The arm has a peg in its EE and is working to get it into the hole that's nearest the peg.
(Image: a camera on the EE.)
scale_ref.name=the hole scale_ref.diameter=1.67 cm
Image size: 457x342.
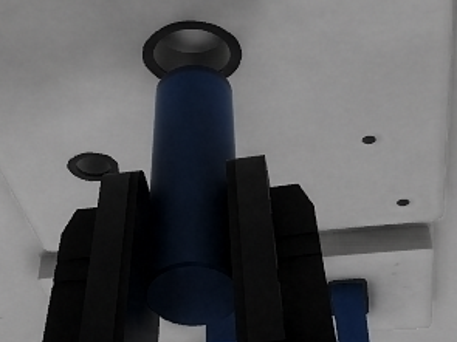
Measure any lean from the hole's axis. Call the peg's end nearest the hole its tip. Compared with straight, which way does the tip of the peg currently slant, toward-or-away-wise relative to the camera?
Away from the camera
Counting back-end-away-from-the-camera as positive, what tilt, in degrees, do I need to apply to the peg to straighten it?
11 degrees
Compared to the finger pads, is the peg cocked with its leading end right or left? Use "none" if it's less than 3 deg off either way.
none
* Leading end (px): (194, 93)
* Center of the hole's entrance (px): (191, 55)
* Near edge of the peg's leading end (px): (194, 63)
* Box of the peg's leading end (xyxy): [155, 63, 232, 121]
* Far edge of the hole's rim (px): (191, 80)
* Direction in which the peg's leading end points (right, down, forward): [0.02, -0.54, 0.84]
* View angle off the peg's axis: 40 deg
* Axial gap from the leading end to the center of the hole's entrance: 10.9 mm
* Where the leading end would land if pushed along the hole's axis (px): (194, 54)
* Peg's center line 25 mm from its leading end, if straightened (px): (193, 197)
